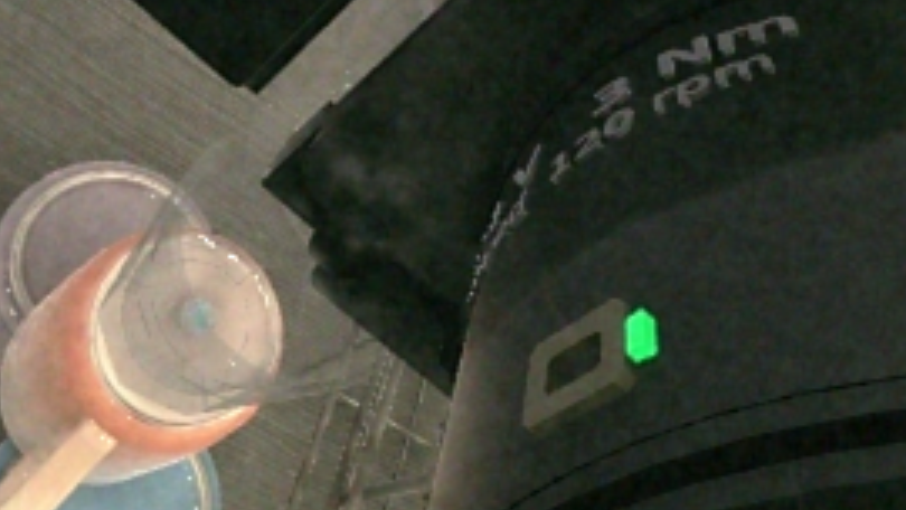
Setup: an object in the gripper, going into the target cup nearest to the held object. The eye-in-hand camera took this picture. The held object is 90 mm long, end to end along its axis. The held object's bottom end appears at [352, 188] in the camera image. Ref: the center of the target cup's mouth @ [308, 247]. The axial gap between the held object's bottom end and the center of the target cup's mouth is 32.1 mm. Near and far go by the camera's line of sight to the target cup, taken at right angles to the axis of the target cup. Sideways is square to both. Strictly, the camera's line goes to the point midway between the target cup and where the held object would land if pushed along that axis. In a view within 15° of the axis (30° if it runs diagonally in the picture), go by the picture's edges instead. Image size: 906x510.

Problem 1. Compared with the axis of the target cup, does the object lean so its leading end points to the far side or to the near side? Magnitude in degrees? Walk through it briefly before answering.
If it were straight, the object would be seen about 38° from end-on
It's seen about 37° from end-on
Its rear end leans 38 - 37 = 1° to the near side, so its leading end points to the far side
Final answer: far side, 1 degree
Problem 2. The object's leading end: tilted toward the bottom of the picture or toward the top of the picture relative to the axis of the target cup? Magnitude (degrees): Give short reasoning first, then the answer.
Leading end at [352, 188]
10 mm back along its center line: [372, 176]
If it were straight, that would be at [372, 175]
The difference has a component of 0.8 px toward the bottom of the picture
At about 3.78 px/mm, that's 0.8 / 3.78 = 0.2 mm
Its rear end leans asin(0.2 / 10) = 1° that way, so its leading end points toward the top of the picture
Final answer: up, 1 degree
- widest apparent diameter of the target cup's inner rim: 257 px
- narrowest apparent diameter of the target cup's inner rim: 221 px
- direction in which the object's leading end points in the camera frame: [-0.62, 0.39, 0.68]
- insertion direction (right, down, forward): [-0.62, 0.42, 0.66]
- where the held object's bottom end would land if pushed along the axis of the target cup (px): [295, 225]
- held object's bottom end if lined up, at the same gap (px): [366, 211]
